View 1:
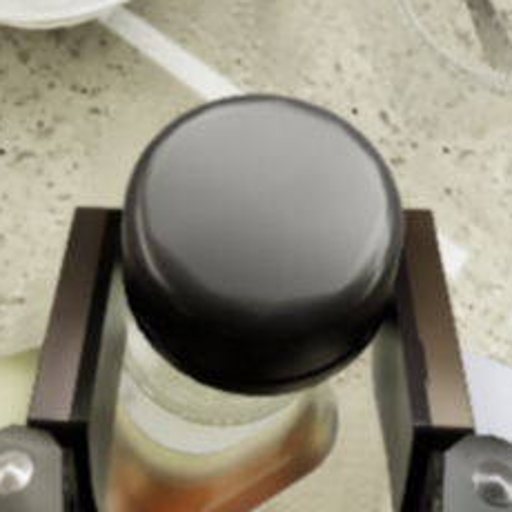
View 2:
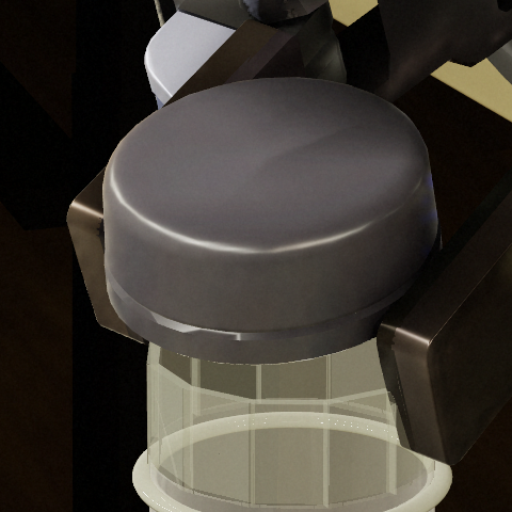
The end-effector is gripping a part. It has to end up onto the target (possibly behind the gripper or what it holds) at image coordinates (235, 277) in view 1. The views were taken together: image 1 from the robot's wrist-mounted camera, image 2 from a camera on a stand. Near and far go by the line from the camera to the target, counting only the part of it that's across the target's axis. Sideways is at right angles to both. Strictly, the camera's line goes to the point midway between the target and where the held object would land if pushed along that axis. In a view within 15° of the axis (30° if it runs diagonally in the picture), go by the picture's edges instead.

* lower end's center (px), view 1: (257, 258)
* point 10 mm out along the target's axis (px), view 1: (243, 258)
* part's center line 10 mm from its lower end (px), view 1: (261, 221)
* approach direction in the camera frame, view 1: [-0.15, 0.51, 0.85]
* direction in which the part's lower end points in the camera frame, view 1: [-0.06, 0.70, 0.71]
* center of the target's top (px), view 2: (290, 351)
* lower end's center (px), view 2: (275, 269)
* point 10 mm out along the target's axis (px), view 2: (290, 272)
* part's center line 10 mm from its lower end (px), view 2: (269, 198)
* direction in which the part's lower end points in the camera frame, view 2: [0.09, 0.84, 0.54]
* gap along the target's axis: 10.0 mm
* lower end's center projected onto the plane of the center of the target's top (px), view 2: (275, 348)
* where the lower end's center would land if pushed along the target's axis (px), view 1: (249, 277)

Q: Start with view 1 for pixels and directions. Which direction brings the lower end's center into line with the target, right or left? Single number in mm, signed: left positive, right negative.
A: 2.0

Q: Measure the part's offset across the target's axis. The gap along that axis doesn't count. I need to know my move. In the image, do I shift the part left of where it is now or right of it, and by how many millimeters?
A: Left of it, 2.0 mm

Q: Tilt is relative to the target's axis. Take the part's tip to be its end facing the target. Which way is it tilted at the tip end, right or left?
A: right

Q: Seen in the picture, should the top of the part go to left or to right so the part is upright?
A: right

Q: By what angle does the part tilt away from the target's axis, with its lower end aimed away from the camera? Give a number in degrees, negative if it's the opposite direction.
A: -11

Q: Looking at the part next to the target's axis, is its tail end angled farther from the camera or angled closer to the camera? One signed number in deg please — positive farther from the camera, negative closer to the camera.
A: 11

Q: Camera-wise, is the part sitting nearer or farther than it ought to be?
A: farther

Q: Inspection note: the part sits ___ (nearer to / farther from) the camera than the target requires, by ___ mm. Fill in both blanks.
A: Farther from, 0.9 mm
